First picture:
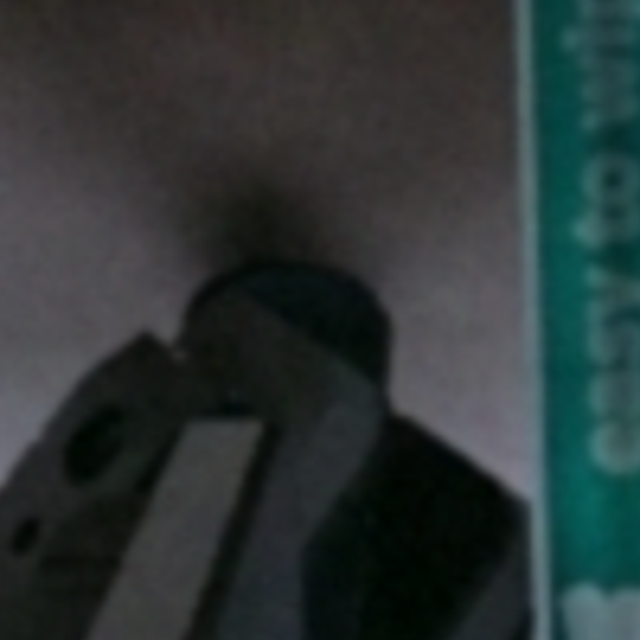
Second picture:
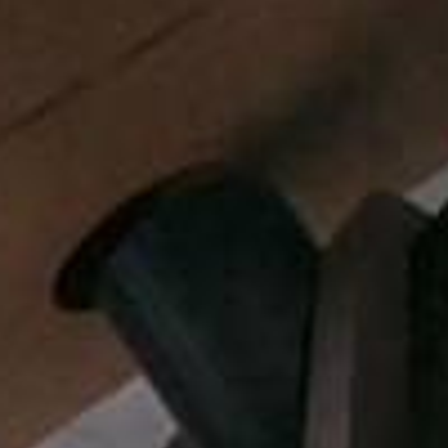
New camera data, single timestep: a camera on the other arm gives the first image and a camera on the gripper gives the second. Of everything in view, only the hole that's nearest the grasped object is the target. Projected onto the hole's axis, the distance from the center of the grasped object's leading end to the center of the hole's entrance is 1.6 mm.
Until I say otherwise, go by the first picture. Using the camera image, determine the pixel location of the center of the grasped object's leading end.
(299, 325)

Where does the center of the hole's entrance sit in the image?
(283, 324)

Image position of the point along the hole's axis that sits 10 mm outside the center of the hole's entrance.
(284, 421)

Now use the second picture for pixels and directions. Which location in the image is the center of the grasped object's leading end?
(187, 245)

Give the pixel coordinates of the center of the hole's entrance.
(151, 237)

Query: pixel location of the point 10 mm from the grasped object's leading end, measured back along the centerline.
(259, 350)

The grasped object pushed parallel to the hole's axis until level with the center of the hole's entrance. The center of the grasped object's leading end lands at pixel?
(175, 228)

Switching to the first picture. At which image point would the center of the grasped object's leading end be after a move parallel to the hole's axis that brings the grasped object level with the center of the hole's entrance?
(299, 309)

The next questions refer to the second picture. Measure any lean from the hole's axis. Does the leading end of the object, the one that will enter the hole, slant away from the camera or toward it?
away

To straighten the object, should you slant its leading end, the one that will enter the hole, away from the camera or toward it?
toward

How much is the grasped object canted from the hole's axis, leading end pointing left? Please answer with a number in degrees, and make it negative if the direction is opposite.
0

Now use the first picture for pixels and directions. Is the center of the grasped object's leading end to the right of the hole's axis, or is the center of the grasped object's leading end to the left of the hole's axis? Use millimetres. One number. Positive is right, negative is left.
1

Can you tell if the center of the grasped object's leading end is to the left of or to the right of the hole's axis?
Right
